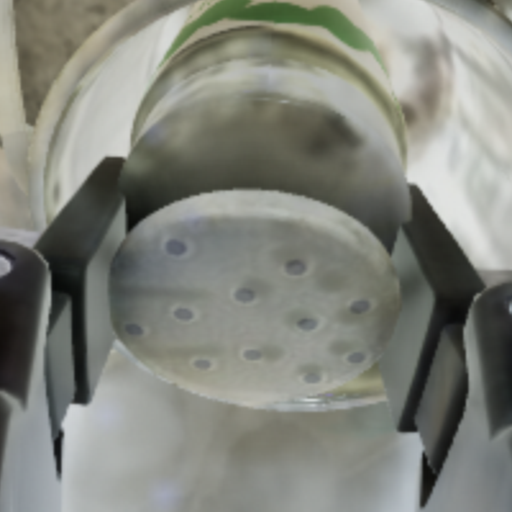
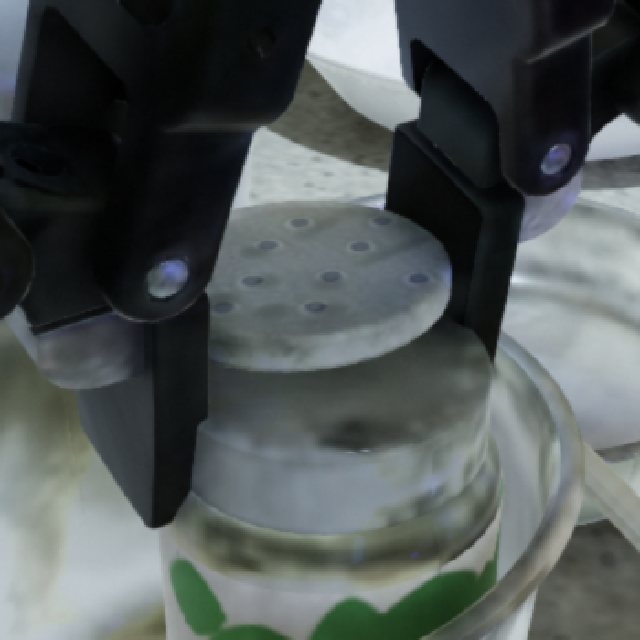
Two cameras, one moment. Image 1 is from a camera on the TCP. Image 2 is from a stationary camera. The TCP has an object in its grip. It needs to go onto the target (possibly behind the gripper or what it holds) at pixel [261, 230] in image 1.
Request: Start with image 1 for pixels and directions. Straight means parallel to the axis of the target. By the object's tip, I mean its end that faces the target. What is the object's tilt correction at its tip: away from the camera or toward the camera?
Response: The tip needs 3° away from the camera.
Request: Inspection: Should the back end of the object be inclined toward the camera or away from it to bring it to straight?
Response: The back end should be inclined 3° toward the camera.
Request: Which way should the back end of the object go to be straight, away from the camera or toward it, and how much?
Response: Toward the camera, 3 degrees.
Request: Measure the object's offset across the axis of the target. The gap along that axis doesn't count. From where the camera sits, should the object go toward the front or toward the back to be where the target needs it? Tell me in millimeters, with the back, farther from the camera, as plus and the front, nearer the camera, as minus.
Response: -8.1 mm
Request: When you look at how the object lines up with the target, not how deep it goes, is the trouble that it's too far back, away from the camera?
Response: Yes
